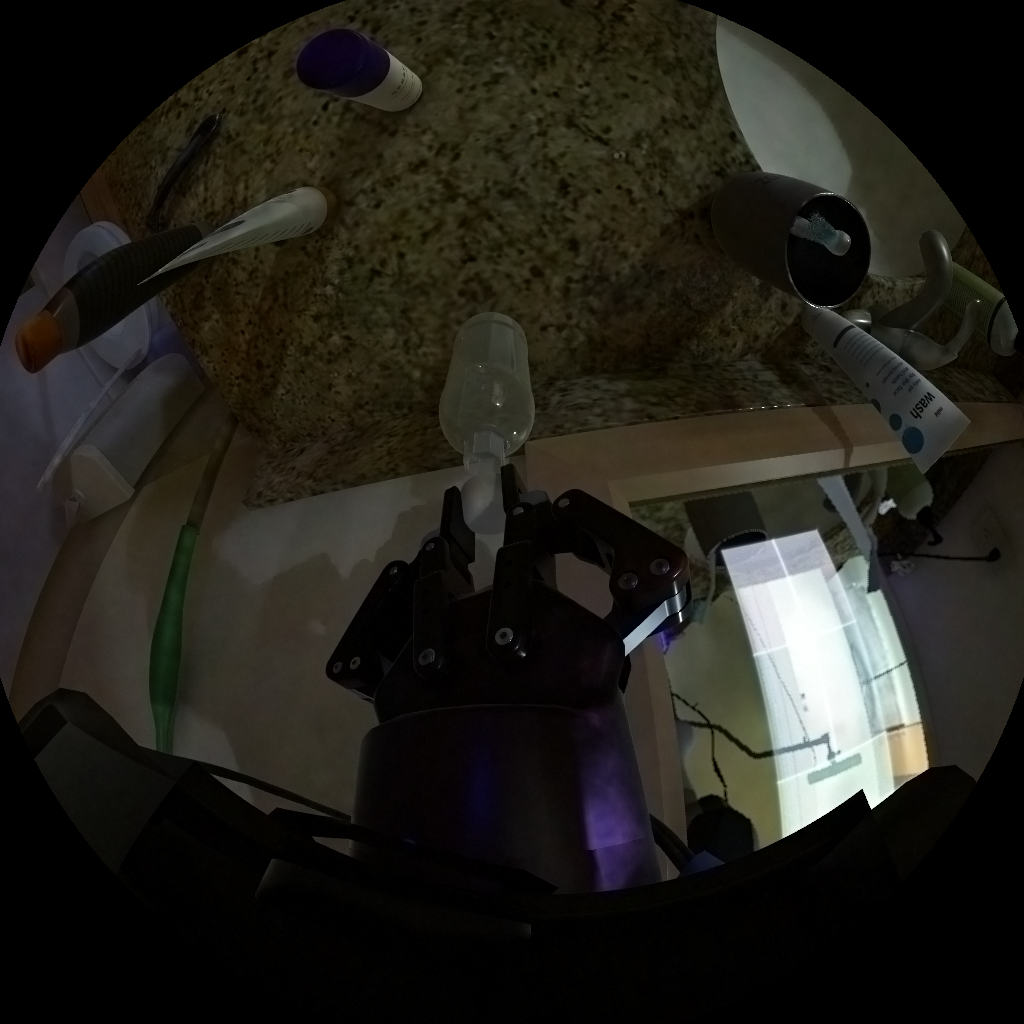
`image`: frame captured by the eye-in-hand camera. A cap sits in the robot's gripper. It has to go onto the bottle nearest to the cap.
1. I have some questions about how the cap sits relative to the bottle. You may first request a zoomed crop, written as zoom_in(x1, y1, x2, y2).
zoom_in(420, 410, 550, 540)
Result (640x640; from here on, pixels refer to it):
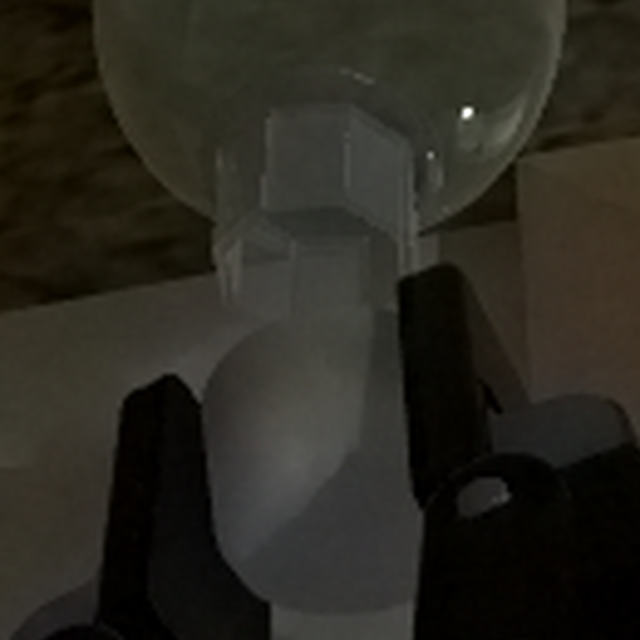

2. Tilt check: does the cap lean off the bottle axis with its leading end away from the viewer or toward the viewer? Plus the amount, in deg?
Toward, 0.2 deg

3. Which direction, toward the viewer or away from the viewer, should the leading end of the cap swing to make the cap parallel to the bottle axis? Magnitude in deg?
Away, 0.2 deg

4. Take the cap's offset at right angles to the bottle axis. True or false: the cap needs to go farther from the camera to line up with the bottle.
False

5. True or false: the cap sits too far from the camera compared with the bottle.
True

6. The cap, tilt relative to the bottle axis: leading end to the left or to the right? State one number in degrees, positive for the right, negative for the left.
-7.8

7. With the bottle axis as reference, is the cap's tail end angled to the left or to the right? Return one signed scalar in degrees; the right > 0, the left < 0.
7.8
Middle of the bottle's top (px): (315, 271)
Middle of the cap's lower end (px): (334, 399)
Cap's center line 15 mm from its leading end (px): (351, 511)
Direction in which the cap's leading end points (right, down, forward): [-0.15, -0.77, 0.61]
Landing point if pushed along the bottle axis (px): (337, 307)
